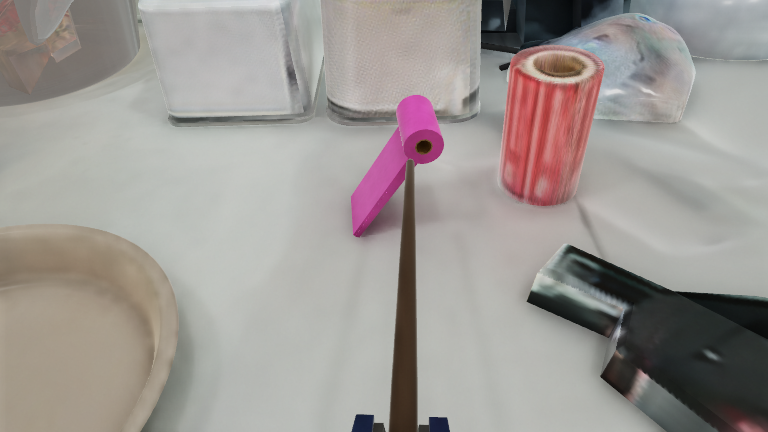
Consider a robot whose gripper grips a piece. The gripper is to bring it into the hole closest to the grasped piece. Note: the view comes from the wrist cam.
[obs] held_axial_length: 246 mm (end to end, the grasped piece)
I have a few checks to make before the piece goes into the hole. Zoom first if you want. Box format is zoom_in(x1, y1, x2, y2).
zoom_in(370, 110, 470, 210)
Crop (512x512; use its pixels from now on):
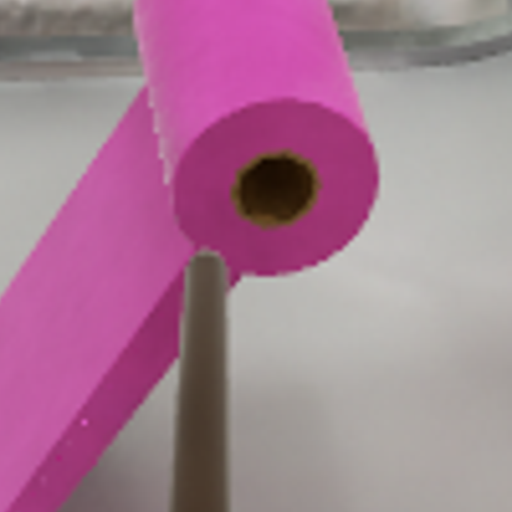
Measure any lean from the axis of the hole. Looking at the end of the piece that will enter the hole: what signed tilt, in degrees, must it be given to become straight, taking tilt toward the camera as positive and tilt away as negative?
11°
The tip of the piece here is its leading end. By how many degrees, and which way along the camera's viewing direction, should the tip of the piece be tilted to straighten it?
11° toward the camera
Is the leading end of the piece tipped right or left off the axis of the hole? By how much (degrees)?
Right, 5 degrees
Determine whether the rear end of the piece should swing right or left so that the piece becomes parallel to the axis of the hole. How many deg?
Right, 5 degrees
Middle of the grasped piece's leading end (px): [206, 264]
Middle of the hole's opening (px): [275, 189]
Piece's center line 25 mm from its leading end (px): [203, 373]
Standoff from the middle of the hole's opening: 10.4 mm
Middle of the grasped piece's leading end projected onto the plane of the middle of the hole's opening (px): [194, 208]
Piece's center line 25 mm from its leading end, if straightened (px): [238, 413]
